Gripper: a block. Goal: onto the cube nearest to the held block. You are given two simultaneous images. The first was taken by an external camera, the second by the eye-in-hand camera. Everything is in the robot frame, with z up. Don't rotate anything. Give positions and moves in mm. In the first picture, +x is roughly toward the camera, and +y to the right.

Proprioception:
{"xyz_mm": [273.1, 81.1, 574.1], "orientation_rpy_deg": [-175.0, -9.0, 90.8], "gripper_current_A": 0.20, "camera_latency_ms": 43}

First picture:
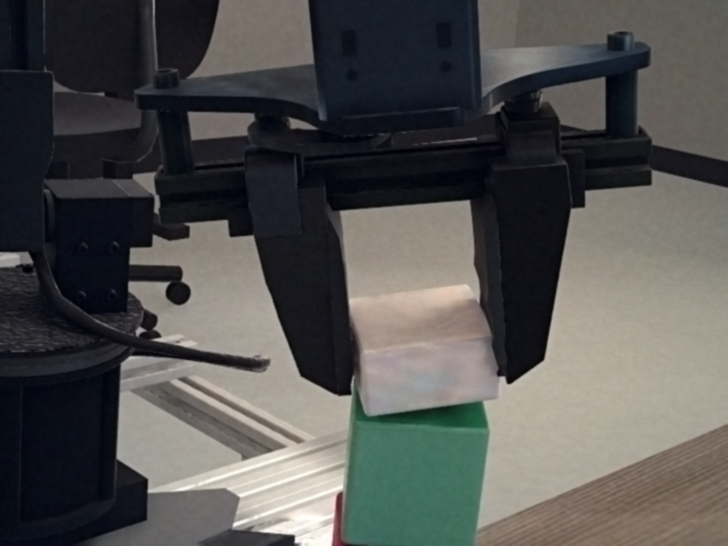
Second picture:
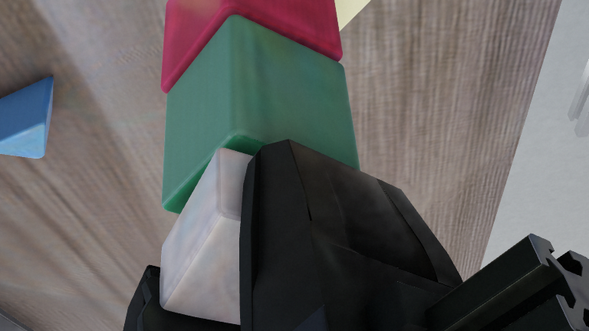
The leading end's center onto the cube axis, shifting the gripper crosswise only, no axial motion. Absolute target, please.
[273.2, 81.2, 574.1]
